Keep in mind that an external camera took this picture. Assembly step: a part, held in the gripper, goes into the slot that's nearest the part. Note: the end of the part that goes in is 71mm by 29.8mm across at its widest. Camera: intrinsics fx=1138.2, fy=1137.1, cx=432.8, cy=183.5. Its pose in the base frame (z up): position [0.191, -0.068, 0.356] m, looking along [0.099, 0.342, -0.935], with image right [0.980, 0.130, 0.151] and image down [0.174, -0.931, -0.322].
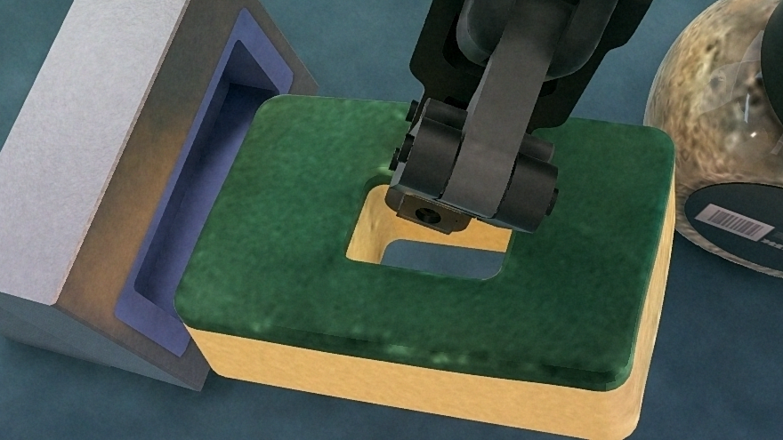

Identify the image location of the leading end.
(233, 227)
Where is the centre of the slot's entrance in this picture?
(212, 182)
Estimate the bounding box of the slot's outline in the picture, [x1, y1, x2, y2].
[131, 36, 281, 326]
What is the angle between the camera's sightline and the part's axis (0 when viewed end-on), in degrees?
63.5 degrees
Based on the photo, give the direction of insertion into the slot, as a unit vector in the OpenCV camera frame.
[-0.92, -0.19, 0.34]
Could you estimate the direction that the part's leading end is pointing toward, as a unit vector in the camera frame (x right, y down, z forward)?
[-0.95, -0.11, 0.29]
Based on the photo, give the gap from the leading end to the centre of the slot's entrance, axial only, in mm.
13 mm
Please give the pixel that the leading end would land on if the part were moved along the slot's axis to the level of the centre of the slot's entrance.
(190, 217)
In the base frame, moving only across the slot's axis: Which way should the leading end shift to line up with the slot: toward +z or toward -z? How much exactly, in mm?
-z, 3 mm
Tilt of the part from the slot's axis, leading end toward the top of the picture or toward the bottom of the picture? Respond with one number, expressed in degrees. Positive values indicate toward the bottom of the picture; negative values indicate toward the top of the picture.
5.1
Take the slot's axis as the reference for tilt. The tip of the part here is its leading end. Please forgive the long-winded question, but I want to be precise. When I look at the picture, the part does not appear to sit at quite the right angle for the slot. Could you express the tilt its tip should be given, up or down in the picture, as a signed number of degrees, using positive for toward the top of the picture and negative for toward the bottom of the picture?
+5.1°
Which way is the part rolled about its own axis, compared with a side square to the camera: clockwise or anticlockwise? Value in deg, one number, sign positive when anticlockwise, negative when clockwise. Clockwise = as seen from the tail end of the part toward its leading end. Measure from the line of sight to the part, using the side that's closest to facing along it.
-32.0
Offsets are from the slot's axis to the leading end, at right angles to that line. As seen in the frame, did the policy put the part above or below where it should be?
Below
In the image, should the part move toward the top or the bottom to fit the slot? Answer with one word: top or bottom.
top
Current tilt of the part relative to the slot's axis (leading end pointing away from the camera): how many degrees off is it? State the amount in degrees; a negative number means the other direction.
-2.7
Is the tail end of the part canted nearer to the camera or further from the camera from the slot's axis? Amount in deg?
Further, 2.7 degrees
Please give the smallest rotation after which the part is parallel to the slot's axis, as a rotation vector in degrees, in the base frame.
[2, -1, -5]
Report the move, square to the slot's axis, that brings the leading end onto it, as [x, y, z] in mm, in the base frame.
[3.5, 11.5, -3.0]
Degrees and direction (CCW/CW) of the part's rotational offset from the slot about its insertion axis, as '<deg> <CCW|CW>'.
13.6 CW
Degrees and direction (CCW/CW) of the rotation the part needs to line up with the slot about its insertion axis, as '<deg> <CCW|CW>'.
13.6 CCW
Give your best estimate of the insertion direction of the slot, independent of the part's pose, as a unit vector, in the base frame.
[-0.90, 0.17, -0.40]
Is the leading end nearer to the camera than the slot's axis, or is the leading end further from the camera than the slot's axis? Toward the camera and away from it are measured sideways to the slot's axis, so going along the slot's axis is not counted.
Nearer
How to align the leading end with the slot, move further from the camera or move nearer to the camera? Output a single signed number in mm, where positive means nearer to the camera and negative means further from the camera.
-7
